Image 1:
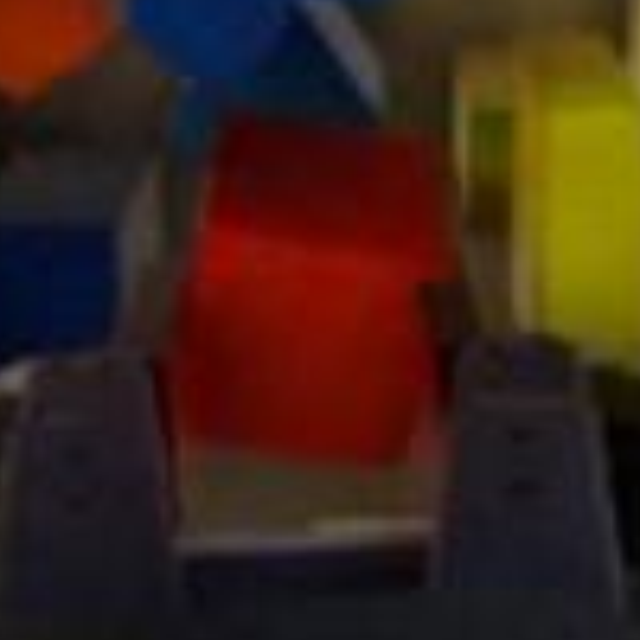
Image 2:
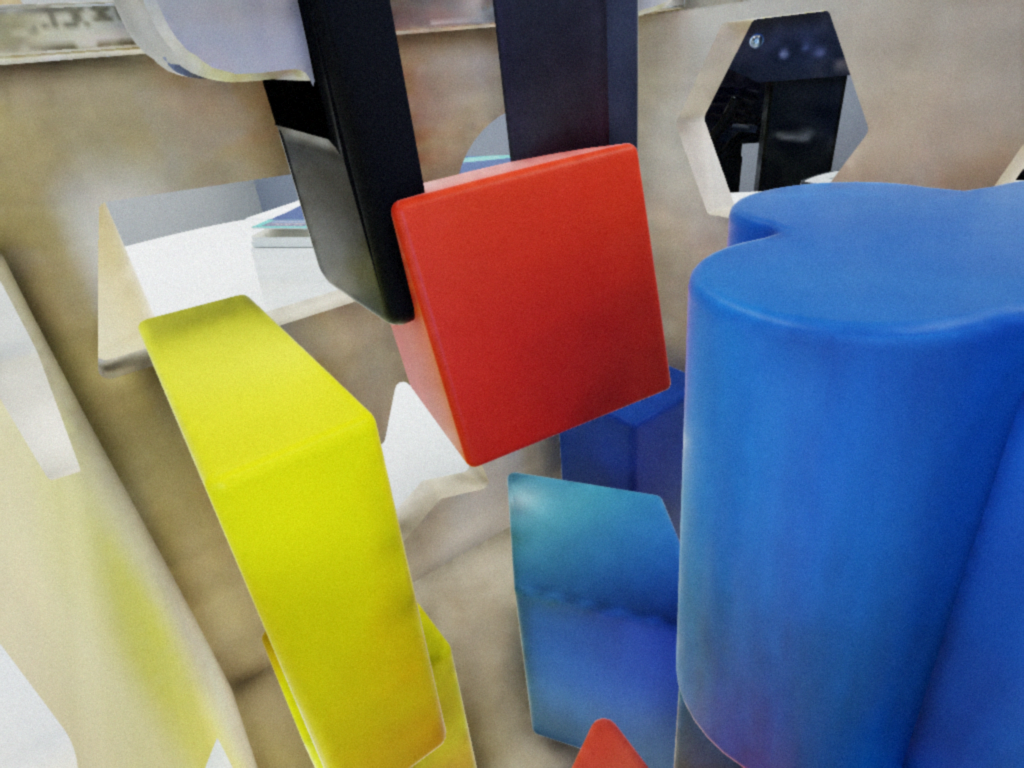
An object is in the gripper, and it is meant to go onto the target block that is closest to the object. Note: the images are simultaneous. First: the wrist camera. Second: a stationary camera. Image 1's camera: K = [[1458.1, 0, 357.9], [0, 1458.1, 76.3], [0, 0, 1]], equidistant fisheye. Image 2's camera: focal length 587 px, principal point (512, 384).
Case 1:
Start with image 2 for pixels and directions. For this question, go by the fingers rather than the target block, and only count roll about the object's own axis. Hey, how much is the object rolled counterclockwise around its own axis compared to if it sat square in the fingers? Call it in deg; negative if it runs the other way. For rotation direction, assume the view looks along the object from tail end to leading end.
-13
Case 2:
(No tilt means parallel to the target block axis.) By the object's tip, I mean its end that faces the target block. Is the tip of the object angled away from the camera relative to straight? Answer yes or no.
no
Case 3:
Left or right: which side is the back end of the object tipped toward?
Left
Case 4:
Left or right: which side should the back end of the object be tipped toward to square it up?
Right
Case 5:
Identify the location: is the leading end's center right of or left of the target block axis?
left
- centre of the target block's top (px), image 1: (275, 129)
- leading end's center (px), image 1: (309, 223)
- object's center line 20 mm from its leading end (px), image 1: (311, 295)
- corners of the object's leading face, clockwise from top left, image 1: (219, 102), (440, 139), (393, 335), (185, 303)
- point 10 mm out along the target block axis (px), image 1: (270, 147)
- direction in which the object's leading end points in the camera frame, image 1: [-0.04, -0.35, 0.94]
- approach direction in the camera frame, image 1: [0.02, -0.24, 0.97]
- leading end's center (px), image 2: (529, 389)
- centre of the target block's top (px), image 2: (590, 536)
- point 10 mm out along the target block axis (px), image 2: (588, 491)
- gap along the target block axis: 0.030 m
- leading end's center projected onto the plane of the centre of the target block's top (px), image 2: (542, 539)
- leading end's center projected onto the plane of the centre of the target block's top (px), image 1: (319, 159)
